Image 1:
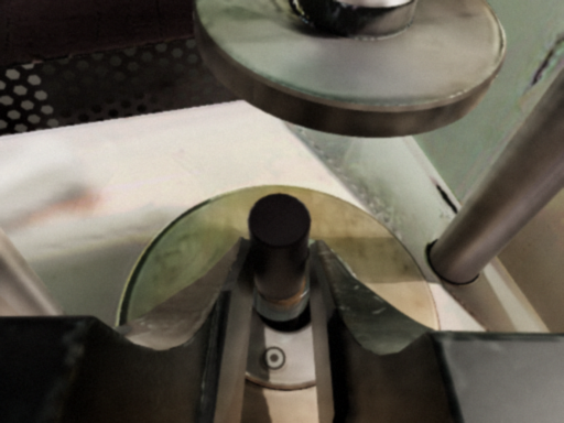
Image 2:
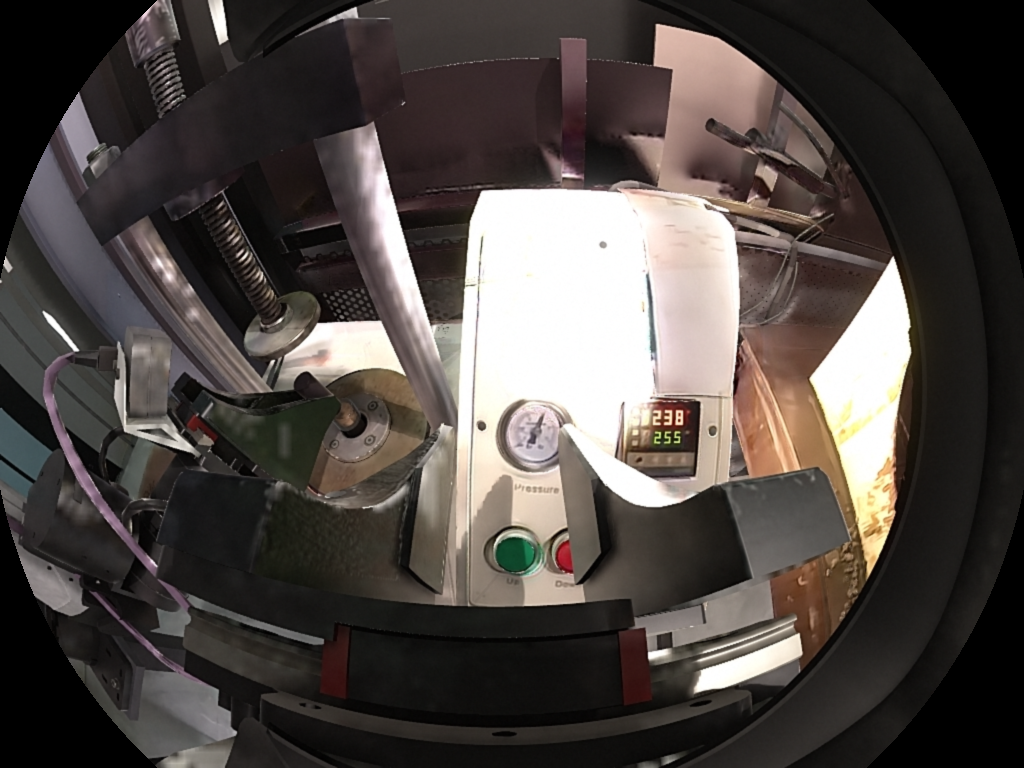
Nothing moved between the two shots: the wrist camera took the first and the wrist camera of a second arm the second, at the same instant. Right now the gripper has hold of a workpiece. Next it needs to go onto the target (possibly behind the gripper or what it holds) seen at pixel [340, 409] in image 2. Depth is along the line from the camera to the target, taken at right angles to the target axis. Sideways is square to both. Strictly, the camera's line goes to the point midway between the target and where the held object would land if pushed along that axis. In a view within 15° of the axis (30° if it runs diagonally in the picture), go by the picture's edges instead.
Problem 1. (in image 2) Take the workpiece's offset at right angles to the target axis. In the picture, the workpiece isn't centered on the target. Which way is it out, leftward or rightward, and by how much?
Leftward, 4.7 mm
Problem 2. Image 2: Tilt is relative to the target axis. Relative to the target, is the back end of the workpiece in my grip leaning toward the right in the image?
No
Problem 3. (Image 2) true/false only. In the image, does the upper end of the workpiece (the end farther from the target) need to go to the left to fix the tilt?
false
